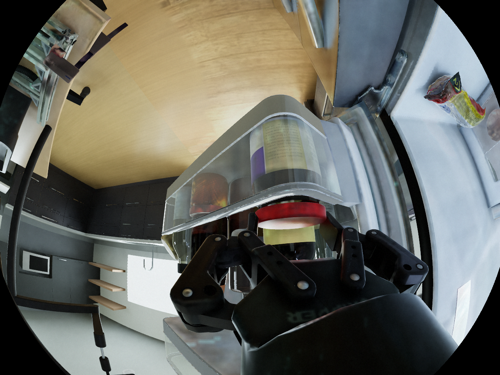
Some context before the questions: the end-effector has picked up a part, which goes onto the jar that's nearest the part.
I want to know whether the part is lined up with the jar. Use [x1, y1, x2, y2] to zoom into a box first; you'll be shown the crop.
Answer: [220, 160, 320, 260]
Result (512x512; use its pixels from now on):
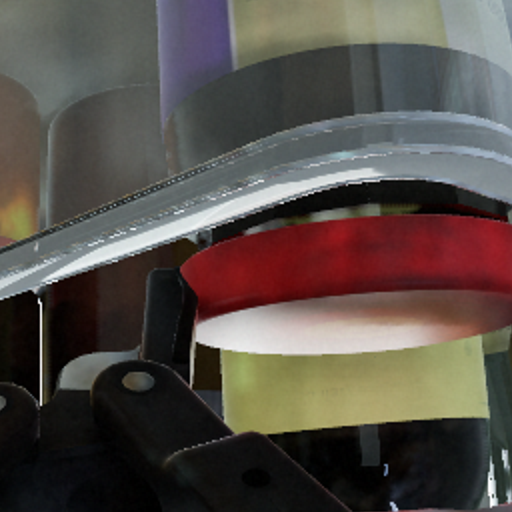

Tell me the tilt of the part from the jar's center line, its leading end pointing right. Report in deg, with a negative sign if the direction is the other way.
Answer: 1

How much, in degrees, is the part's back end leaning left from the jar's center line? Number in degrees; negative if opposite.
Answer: 1

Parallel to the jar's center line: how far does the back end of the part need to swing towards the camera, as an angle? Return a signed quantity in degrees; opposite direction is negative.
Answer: 0
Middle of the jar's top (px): (357, 254)
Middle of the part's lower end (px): (359, 266)
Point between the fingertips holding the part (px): (349, 307)
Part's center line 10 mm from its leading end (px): (363, 322)
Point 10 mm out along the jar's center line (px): (361, 309)
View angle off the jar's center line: 76 degrees
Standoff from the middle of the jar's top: 3.1 mm
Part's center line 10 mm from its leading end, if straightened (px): (364, 322)
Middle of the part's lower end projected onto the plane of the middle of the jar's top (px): (358, 249)
